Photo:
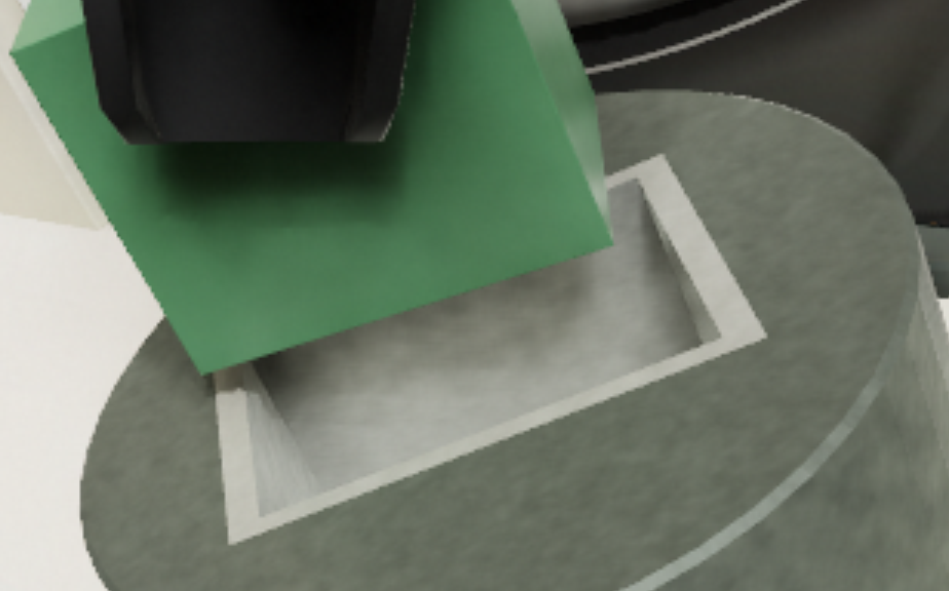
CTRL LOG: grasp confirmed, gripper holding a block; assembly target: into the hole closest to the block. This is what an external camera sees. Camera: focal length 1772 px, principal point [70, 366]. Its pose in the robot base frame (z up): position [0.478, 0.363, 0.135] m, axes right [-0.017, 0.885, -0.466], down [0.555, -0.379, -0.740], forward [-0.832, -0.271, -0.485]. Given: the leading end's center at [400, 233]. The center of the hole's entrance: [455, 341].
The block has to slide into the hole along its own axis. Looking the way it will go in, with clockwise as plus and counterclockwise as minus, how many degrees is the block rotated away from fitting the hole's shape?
+10°

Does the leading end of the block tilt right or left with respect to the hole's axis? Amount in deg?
0 degrees

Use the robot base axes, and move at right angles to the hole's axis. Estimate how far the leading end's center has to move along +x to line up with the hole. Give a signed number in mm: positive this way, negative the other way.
13.8

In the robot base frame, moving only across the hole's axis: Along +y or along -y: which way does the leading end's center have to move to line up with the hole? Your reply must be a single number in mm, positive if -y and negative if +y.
-1.5

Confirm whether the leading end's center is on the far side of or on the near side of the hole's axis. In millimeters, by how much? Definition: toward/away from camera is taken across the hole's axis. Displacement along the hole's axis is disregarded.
Far side, 13.9 mm

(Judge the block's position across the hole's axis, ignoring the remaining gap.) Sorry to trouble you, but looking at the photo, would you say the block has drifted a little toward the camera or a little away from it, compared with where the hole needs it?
away

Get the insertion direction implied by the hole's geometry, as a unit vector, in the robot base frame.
[0.00, 0.00, -1.00]

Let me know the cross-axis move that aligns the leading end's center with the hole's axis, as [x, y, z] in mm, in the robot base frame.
[13.8, 1.5, 0.0]

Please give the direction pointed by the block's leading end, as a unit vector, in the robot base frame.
[0.00, 0.01, -1.00]
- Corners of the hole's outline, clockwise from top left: [239, 343], [637, 176], [723, 337], [259, 518]
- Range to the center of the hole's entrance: 16.0 cm
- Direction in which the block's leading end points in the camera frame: [0.47, 0.74, 0.49]
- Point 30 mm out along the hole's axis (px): [319, 60]
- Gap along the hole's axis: 4.3 mm
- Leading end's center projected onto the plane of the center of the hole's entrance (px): [416, 267]
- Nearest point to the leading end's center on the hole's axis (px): [437, 304]
